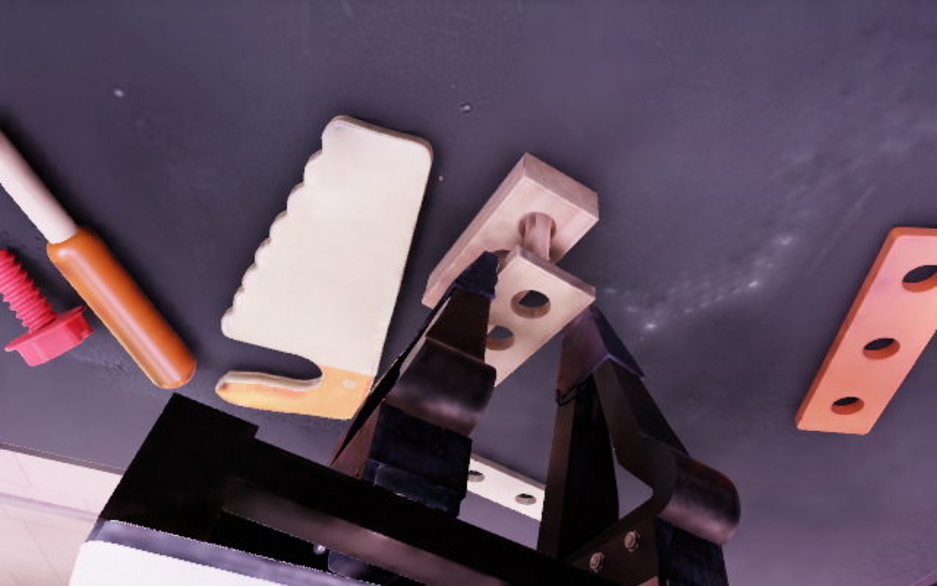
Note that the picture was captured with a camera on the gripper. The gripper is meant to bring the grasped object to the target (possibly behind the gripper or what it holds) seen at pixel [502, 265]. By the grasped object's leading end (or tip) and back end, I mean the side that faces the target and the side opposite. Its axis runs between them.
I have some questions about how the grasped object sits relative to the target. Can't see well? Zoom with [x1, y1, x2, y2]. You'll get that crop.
[370, 110, 690, 430]
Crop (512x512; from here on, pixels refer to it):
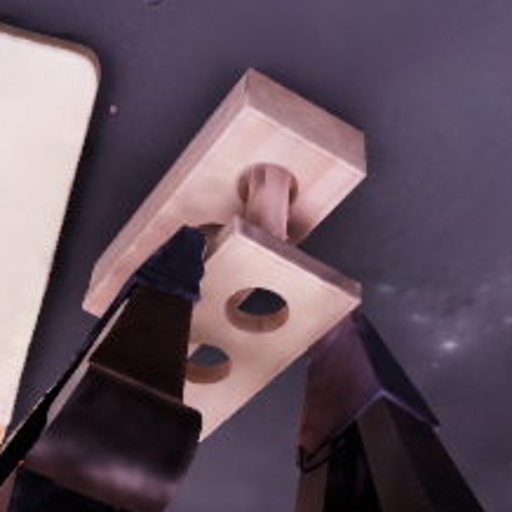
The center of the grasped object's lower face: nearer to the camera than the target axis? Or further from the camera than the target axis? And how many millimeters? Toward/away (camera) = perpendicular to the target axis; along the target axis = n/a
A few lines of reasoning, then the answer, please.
Leading end at (200, 347), target at (212, 247)
Gap along the axis ≈ 21.7 mm
Pushed straight on, it lands at (209, 277)
Its miss has a component of 30.5 px further from the camera
Scale that way ≈ 3.36 px/mm
Offset = 30.5 / 3.36 = 9.1 mm
So: 9.1 mm further
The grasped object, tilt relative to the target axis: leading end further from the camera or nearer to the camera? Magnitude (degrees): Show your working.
If it were straight, the grasped object would be seen about 47° from end-on
It's seen about 47° from end-on
Its back end leans 47 - 47 = 0°
So: 0°
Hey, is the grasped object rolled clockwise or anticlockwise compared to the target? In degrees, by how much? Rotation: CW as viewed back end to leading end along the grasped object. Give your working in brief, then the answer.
Across its leading end, its midline runs from (141, 317) to (256, 376)
Matched to the target, that would run from (141, 317) to (257, 375)
So it's rolled about 1° clockwise
So: 1° clockwise
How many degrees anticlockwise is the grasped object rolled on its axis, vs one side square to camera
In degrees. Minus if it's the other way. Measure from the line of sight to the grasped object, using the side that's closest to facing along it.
-28
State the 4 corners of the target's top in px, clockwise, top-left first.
(246, 102), (369, 175), (185, 361), (79, 309)
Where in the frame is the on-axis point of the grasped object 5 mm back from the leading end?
(197, 364)
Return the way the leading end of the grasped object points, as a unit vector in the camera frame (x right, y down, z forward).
[0.13, -0.69, 0.71]
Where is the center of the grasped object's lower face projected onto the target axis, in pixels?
(203, 316)
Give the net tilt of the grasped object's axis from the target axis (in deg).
1
